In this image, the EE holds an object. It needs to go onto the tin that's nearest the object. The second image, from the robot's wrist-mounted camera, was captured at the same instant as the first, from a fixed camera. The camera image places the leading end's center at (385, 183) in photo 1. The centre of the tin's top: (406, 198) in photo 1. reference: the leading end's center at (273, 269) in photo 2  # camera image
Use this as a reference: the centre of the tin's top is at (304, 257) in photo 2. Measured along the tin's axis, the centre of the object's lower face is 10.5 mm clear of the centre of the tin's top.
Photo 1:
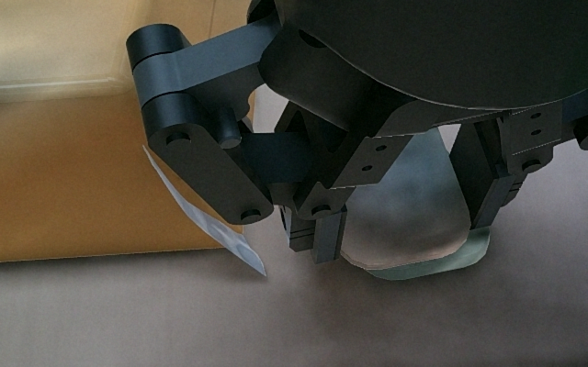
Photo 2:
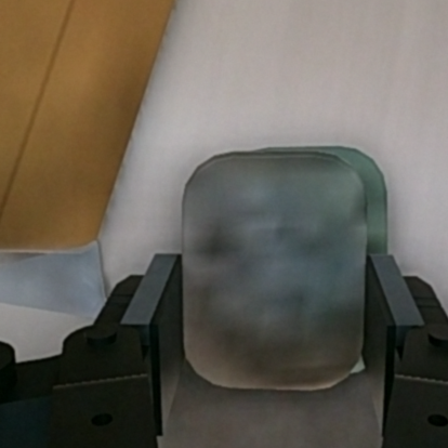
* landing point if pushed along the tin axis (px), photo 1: (385, 209)
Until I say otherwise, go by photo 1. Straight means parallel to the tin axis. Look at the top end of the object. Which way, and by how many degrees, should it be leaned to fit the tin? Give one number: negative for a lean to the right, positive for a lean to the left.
+5°
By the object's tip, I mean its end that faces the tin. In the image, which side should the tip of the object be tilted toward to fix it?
Right
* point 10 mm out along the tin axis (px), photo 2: (306, 257)
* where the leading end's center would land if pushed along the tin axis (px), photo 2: (273, 269)
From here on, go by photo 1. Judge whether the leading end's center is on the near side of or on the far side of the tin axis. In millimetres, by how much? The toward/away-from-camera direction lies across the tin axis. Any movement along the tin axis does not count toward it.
near side, 5 mm
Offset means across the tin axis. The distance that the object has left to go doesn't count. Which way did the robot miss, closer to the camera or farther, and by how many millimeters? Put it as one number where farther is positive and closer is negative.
-5 mm
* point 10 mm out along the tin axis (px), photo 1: (406, 173)
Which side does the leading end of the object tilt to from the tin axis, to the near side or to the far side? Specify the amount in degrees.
far side, 18°
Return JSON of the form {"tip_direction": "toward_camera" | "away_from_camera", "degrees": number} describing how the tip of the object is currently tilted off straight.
{"tip_direction": "away_from_camera", "degrees": 18}
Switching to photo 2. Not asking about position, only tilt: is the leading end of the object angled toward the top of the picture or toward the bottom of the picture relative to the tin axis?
up
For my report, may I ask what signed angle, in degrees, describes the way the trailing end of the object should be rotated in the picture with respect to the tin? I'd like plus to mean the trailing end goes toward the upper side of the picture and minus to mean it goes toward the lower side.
+19°
